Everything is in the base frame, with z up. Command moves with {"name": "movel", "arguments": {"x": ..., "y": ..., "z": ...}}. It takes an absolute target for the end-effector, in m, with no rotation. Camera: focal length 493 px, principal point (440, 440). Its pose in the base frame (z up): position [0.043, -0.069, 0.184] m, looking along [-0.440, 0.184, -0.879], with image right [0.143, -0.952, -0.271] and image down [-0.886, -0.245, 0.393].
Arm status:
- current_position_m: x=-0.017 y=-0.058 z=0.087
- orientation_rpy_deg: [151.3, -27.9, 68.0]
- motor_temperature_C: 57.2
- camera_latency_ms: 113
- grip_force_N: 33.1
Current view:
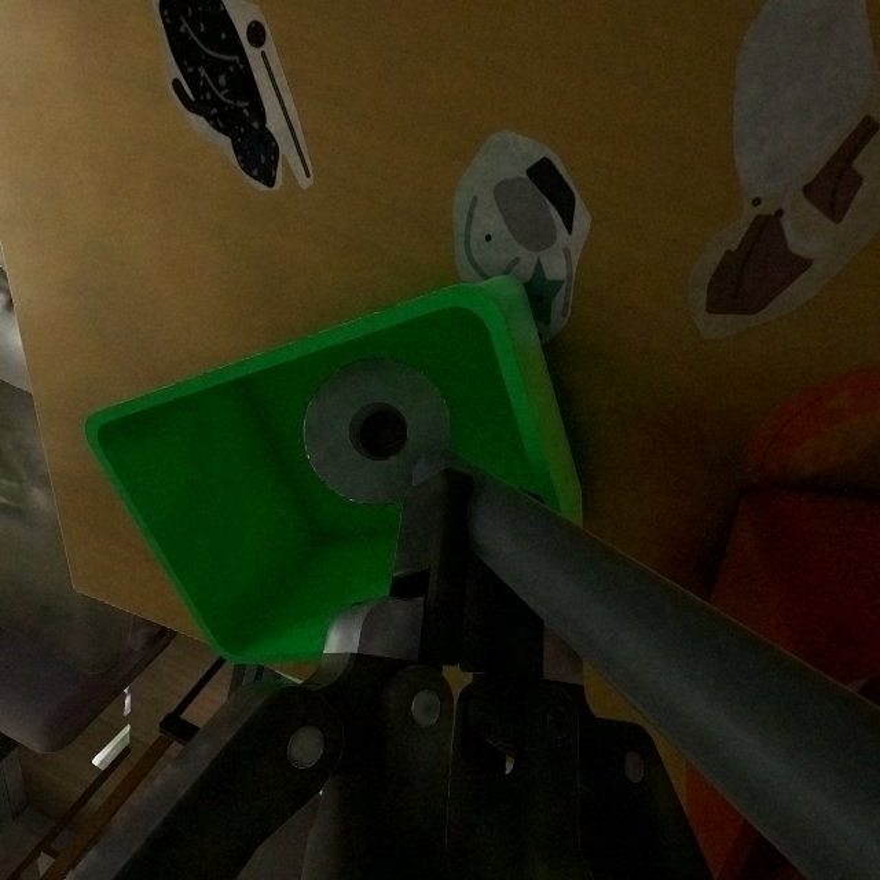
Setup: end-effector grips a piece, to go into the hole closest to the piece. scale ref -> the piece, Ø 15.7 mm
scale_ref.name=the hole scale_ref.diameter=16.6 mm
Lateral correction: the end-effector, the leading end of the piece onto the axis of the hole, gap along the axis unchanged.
{"name": "movel", "arguments": {"x": -0.008, "y": -0.040, "z": 0.088}}
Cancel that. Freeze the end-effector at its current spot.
{"name": "movel", "arguments": {"x": -0.017, "y": -0.058, "z": 0.087}}
